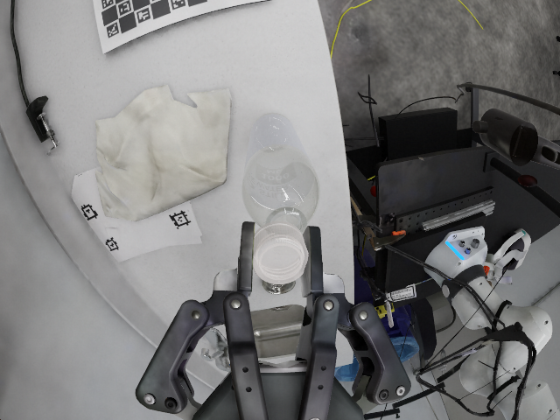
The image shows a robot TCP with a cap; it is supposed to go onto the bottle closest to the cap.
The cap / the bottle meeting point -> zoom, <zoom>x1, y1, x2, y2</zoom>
<zoom>170, 160, 340, 330</zoom>
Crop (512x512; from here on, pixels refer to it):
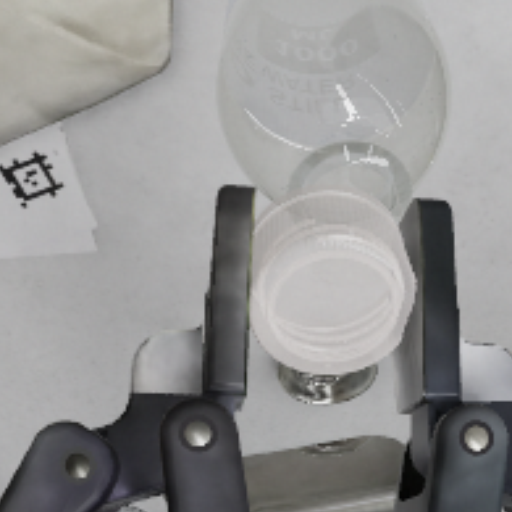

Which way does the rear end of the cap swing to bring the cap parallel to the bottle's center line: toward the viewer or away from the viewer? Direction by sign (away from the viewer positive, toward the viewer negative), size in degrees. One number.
10

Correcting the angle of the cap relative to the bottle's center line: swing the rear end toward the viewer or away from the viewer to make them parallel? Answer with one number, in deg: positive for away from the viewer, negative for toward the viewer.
10

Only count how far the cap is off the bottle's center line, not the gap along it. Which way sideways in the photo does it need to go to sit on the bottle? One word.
right

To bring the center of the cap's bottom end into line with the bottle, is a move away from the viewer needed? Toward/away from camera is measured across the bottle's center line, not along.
Yes

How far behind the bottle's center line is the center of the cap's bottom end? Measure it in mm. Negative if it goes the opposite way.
-13
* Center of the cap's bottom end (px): [324, 255]
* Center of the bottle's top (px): [350, 200]
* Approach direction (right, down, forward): [-0.07, -0.54, 0.84]
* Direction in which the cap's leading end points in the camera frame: [-0.09, -0.37, 0.92]
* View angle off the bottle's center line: 37°
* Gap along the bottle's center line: 34 mm
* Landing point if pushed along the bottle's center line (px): [315, 159]
